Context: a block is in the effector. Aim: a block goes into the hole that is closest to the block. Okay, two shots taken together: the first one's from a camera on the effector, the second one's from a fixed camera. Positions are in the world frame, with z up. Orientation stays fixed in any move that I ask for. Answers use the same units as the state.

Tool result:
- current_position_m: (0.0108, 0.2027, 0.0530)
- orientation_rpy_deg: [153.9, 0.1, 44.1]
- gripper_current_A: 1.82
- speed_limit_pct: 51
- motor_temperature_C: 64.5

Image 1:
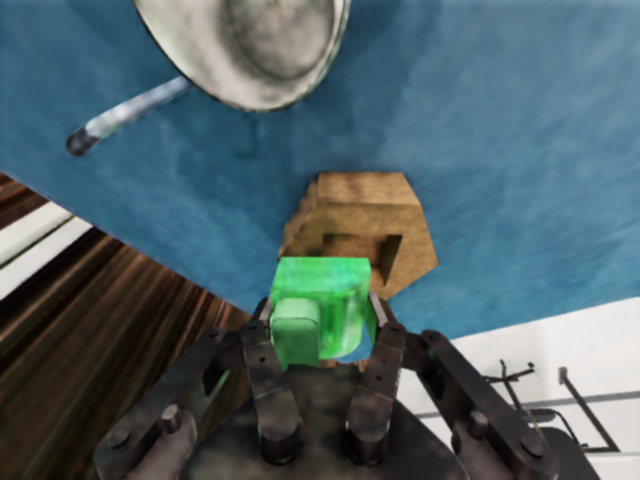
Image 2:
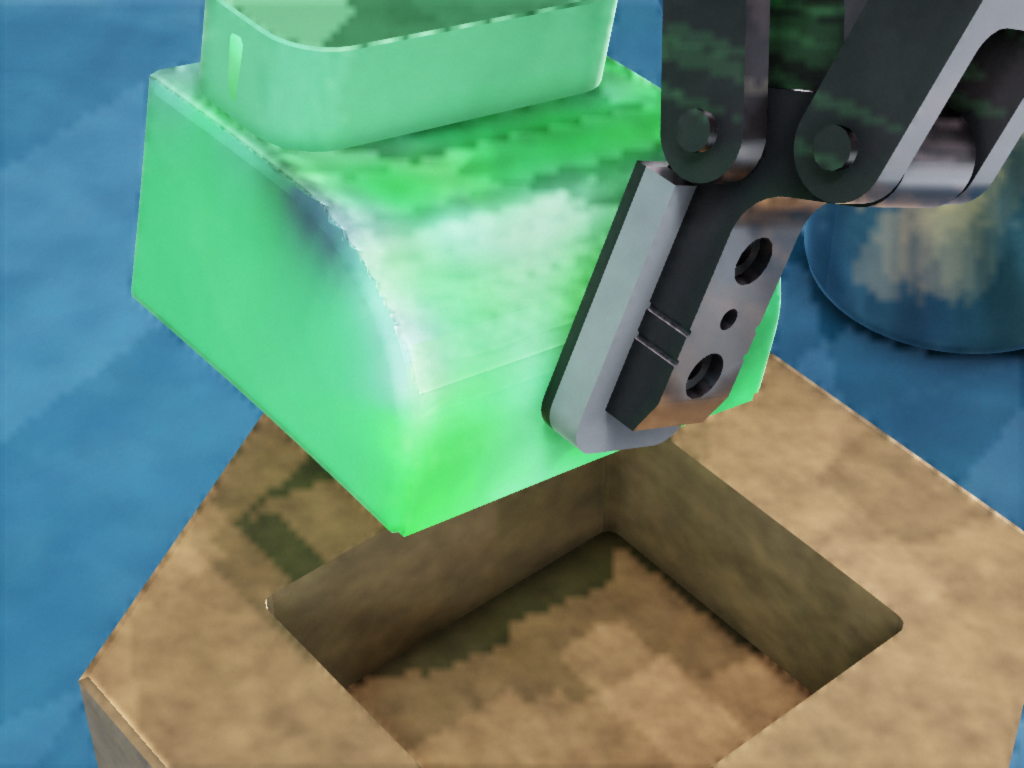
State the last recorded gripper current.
1.82 A

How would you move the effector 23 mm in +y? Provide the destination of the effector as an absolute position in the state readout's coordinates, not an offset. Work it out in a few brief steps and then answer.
Now at (0.0108, 0.2027, 0.0530)
Move by (0.0000, 0.0230, 0.0000)
x: 0.0108 + 0.0000 = 0.0108
y: 0.2027 + 0.0230 = 0.2257
z: 0.0530 + 0.0000 = 0.0530
=> (0.0108, 0.2257, 0.0530)
